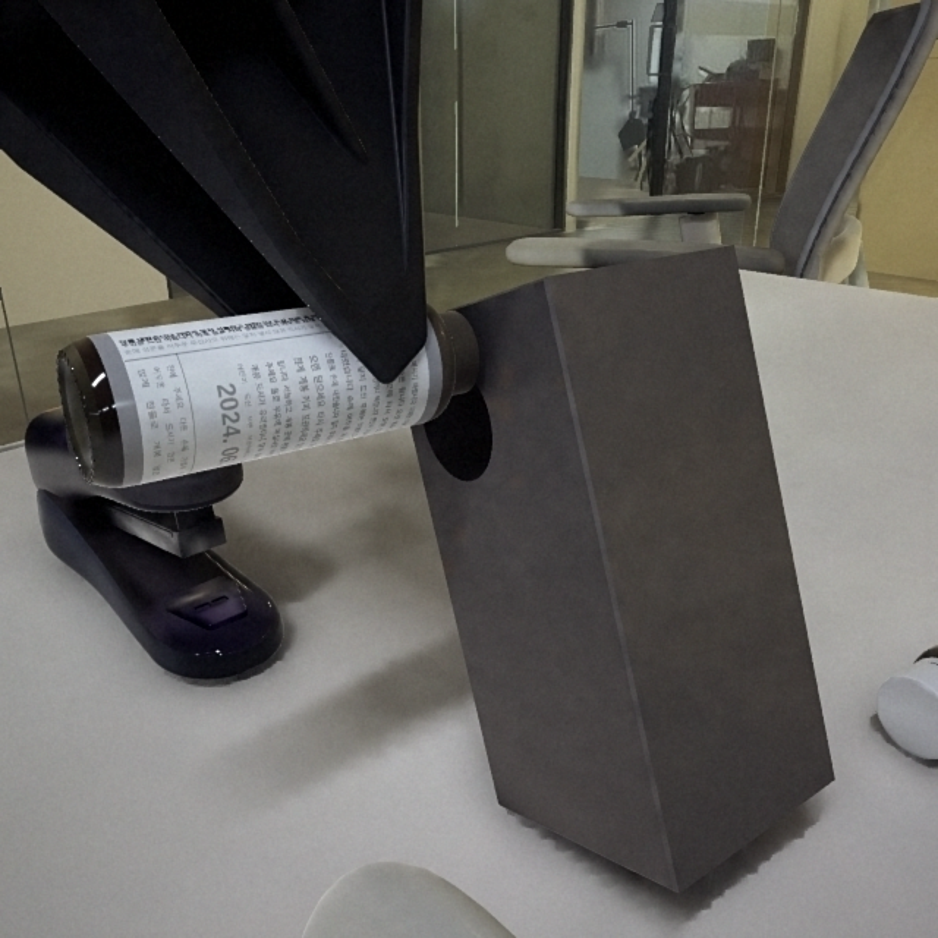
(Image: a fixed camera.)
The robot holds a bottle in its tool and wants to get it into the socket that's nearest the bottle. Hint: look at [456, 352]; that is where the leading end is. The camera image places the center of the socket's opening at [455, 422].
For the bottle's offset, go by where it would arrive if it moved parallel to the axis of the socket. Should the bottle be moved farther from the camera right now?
Yes
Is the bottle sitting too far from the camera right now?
No
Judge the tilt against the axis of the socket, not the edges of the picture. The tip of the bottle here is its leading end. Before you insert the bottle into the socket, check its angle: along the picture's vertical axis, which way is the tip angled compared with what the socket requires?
Down
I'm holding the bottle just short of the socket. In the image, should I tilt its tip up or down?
Up
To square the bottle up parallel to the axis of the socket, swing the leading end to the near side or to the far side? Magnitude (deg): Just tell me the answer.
far side, 1°
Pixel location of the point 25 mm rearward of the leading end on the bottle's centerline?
[339, 372]
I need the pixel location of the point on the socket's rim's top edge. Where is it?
[440, 361]
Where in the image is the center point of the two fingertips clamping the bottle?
[373, 377]
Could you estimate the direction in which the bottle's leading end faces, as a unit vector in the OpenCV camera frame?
[0.83, -0.21, 0.52]
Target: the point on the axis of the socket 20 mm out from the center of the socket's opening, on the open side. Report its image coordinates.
[370, 444]
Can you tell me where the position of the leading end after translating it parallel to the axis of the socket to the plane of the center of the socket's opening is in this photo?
[462, 350]
